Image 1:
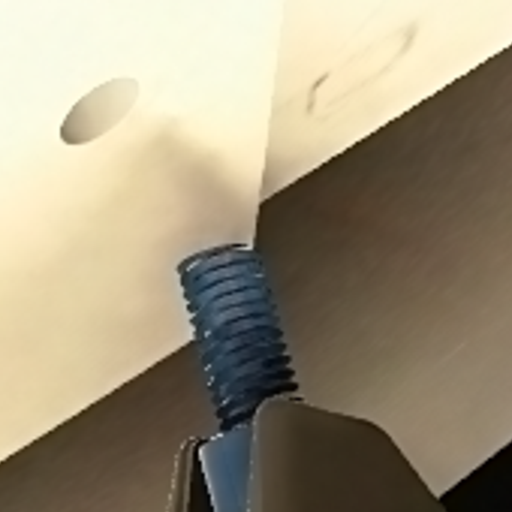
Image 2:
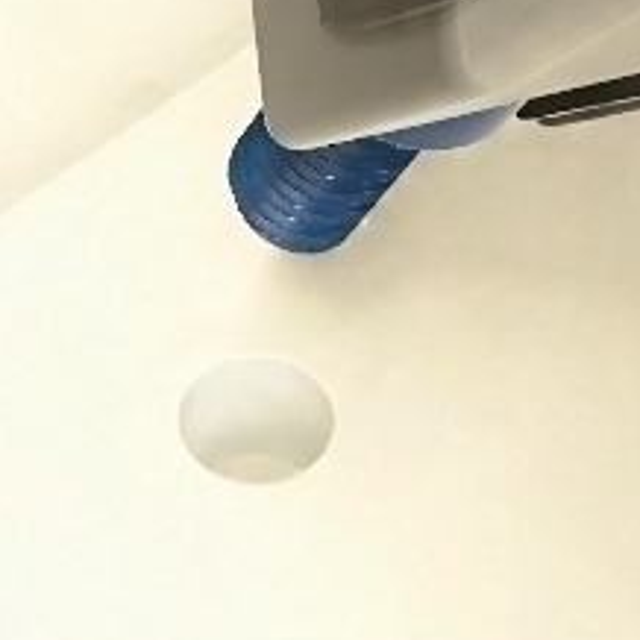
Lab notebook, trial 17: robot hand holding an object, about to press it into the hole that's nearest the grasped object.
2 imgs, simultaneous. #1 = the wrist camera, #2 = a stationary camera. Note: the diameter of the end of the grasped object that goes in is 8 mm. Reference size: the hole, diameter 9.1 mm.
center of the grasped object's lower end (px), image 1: (217, 259)
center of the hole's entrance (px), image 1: (101, 112)
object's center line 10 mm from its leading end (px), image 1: (245, 358)
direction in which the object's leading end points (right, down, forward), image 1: [-0.26, -0.87, 0.42]
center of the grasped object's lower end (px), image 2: (292, 188)
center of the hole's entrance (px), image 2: (255, 417)
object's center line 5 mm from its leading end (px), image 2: (324, 148)
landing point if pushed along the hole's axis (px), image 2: (285, 374)
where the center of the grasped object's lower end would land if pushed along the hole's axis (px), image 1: (112, 125)
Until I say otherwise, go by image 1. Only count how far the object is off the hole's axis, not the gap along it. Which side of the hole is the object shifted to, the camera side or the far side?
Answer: The far side, 3.6 mm.
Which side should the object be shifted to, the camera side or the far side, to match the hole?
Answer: The camera side, 3.6 mm.
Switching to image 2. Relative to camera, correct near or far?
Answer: Near
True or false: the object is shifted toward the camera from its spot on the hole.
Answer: False
